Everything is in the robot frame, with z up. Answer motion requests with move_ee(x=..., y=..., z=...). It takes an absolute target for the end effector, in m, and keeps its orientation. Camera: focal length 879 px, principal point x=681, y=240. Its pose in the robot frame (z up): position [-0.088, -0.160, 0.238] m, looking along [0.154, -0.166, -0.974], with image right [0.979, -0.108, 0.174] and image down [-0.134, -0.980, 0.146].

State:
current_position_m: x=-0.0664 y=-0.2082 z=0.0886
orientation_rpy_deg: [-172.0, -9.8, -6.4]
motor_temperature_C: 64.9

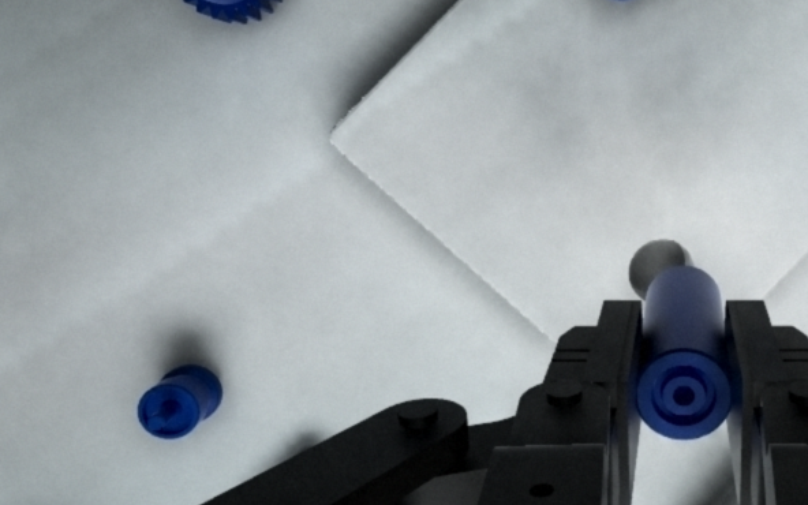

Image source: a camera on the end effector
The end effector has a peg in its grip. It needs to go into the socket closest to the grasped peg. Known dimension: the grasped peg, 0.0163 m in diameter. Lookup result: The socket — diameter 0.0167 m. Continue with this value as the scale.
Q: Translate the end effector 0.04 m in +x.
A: move_ee(x=-0.0264, y=-0.2082, z=0.0886)
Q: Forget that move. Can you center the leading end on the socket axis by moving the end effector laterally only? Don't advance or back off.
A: move_ee(x=-0.0659, y=-0.2082, z=0.0886)
